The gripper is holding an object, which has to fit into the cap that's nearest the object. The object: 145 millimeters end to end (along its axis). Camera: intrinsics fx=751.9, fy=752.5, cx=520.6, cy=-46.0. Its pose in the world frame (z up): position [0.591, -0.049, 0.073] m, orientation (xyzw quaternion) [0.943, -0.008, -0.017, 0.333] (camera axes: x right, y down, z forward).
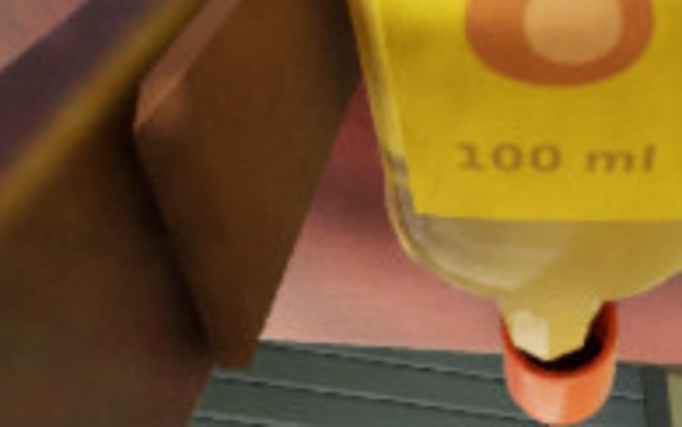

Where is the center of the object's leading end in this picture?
[547, 311]
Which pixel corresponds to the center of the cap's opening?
[559, 319]
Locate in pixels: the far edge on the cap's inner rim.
[559, 271]
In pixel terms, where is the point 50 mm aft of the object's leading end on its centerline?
[552, 127]
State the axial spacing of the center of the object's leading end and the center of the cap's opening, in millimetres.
3 mm
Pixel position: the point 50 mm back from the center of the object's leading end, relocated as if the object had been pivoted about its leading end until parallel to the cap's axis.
[546, 124]
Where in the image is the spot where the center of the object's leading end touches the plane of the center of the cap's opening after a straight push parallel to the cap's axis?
[547, 319]
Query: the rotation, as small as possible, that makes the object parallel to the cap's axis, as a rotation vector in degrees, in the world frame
[0, 0, 1]
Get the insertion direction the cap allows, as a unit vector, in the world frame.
[0.00, -1.00, 0.00]
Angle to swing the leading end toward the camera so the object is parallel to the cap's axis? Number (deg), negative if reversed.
0
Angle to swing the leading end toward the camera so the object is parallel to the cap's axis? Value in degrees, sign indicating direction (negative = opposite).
0
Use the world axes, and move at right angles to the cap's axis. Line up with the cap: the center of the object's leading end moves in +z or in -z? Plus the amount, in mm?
0 mm
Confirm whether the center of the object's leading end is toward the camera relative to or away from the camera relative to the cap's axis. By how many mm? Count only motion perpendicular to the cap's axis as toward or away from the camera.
0 mm
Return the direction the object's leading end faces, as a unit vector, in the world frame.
[-0.01, -1.00, -0.01]
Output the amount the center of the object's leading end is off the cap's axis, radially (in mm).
2 mm
